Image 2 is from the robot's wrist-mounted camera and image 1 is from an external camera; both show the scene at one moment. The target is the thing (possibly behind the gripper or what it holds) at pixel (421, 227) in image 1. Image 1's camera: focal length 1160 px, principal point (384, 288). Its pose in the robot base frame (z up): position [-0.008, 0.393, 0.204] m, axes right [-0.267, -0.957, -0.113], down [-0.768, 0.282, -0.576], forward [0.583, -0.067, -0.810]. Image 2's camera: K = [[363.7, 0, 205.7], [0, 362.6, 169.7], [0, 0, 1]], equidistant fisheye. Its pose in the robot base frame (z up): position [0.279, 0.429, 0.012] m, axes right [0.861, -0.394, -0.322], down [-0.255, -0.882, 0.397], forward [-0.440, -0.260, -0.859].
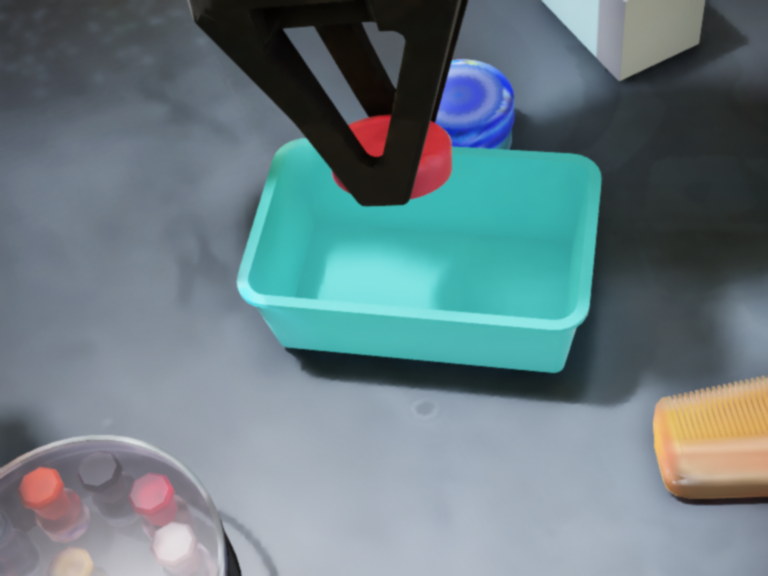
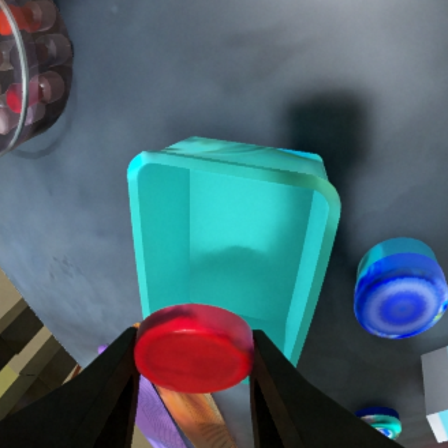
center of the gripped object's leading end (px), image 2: (194, 340)
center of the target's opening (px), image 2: (220, 298)
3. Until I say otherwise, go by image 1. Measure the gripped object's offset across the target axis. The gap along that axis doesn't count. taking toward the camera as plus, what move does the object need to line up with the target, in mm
+1 mm
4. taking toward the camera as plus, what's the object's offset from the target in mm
-1 mm
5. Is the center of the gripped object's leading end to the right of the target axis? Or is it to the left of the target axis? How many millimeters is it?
left, 6 mm
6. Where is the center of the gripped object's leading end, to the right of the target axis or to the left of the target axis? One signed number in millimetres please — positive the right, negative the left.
-6
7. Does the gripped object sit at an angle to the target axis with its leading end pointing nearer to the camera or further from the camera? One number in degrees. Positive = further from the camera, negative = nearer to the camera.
-18
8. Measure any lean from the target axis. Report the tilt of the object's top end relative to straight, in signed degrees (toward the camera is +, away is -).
-18°
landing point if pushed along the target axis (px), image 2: (220, 285)
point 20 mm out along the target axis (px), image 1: (415, 185)
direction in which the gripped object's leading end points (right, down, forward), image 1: [0.04, 0.81, 0.59]
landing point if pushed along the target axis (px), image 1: (401, 226)
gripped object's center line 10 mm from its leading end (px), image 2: (194, 367)
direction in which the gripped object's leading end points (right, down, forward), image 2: [0.00, -0.44, 0.90]
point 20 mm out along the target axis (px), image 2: (202, 337)
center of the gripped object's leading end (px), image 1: (391, 170)
